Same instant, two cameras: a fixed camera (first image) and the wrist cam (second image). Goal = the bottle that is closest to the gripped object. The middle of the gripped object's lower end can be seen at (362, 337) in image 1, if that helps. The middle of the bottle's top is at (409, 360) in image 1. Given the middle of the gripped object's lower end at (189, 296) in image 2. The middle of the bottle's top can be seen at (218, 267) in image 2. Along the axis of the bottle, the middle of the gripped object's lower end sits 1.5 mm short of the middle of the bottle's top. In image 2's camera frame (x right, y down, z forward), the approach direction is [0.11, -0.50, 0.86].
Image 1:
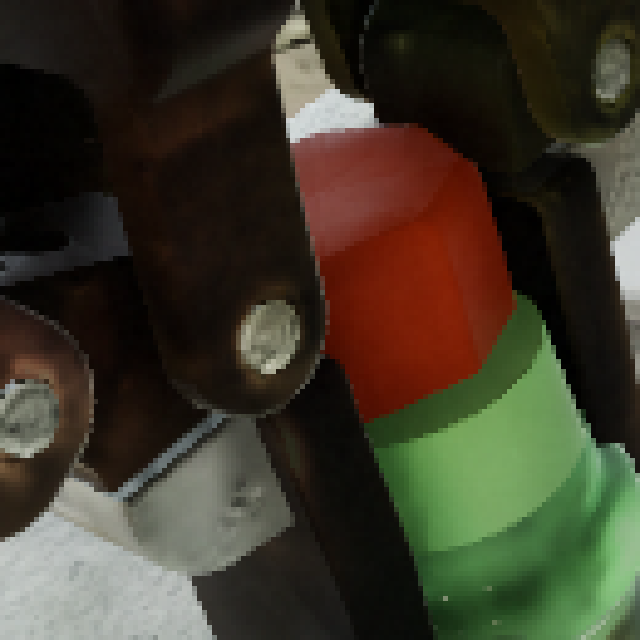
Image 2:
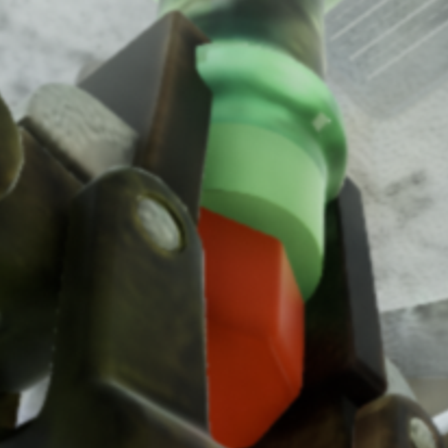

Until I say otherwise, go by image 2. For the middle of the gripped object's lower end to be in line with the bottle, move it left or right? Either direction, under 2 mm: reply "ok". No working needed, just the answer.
right
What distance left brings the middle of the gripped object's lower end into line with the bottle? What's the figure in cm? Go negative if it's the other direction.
-0.28
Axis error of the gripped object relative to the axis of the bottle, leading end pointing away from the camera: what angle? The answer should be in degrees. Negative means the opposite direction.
4.0
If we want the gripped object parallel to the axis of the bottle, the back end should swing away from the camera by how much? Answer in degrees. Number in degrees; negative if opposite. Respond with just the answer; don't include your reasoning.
4.0
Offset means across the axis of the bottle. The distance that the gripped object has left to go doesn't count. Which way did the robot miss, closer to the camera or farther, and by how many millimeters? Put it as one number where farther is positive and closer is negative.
+3.4 mm
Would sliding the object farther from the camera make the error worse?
Yes
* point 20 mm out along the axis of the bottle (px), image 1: (323, 143)
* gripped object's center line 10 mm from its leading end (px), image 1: (328, 231)
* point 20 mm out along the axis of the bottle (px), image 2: (204, 424)
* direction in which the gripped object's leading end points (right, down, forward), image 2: [0.11, -0.43, 0.89]
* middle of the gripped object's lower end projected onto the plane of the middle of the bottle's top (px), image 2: (190, 286)
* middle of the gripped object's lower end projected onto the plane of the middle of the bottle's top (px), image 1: (368, 352)
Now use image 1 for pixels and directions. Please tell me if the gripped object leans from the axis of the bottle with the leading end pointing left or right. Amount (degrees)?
left, 4.0°
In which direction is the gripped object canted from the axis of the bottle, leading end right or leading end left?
left
